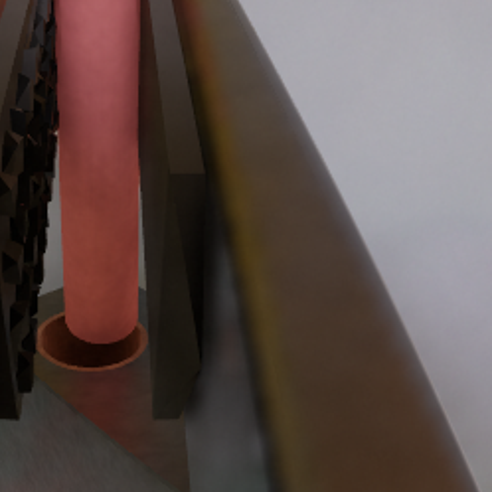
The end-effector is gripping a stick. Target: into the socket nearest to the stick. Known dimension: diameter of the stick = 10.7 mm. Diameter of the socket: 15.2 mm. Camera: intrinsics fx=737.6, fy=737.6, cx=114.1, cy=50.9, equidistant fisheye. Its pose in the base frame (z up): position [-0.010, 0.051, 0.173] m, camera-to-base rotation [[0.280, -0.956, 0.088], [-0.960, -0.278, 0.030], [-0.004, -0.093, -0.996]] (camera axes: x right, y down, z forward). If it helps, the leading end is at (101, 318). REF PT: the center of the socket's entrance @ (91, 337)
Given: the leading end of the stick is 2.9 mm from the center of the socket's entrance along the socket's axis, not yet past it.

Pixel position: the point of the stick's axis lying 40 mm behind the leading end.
(98, 84)
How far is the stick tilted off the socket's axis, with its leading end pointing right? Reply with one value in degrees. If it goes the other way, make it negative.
0
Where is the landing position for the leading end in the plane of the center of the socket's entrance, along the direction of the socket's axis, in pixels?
(101, 334)
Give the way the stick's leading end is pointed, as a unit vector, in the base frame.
[-0.82, -0.24, -0.52]
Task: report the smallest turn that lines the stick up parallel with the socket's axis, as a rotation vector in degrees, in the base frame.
[-4, 13, 0]
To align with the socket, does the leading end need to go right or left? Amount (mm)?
left, 1.6 mm
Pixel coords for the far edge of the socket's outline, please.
(91, 310)
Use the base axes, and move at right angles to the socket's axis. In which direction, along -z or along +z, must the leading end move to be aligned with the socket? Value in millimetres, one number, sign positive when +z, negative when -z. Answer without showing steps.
+0.8
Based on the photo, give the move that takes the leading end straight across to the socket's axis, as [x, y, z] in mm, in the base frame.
[-0.7, 1.4, 0.8]
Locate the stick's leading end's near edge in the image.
(101, 345)
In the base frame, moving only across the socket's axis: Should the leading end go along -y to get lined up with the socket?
no
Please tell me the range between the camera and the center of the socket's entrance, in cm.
11.3 cm
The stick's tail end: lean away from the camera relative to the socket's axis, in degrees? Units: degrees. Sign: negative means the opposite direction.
-14
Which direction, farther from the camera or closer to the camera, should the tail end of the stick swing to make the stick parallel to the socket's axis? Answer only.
farther
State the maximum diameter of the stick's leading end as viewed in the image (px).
72 px
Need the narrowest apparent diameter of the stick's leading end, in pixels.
52 px
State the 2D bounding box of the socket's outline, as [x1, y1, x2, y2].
[40, 310, 142, 367]
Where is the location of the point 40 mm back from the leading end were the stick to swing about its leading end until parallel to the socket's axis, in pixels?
(100, 57)
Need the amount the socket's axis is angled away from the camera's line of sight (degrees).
55°
